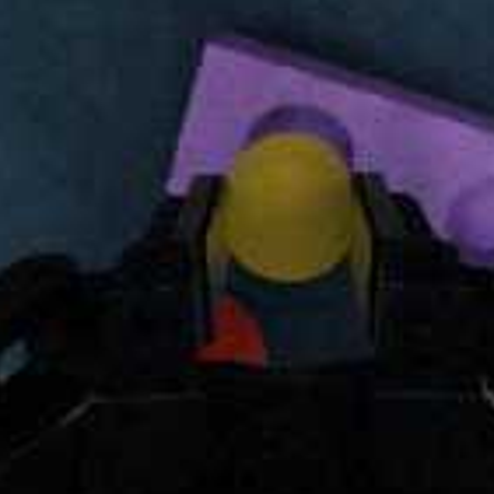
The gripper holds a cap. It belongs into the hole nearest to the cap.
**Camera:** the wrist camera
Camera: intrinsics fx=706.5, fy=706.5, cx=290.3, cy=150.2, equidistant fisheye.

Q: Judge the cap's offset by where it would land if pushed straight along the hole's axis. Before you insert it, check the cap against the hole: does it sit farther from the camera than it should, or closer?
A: Closer
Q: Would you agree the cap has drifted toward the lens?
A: Yes
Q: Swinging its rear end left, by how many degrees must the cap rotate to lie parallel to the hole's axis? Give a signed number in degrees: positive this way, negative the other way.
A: 4
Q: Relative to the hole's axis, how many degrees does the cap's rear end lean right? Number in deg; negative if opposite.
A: 4
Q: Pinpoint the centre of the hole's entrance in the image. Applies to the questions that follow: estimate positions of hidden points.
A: (297, 158)
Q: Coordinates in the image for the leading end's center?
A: (289, 190)
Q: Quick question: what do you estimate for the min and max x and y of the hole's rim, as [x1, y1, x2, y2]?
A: [240, 103, 356, 210]
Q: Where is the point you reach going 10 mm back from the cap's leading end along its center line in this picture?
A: (289, 209)
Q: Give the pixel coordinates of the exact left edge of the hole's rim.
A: (240, 148)
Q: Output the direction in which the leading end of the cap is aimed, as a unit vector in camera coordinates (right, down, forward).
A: [0.01, -0.37, 0.93]
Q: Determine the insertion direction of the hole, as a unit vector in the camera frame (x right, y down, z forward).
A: [0.08, -0.39, 0.92]
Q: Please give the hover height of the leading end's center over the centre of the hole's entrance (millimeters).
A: 30
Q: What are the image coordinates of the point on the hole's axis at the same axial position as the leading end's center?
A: (288, 207)
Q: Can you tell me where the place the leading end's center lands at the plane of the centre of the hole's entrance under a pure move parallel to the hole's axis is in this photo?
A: (298, 143)
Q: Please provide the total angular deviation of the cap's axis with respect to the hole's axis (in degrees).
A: 4
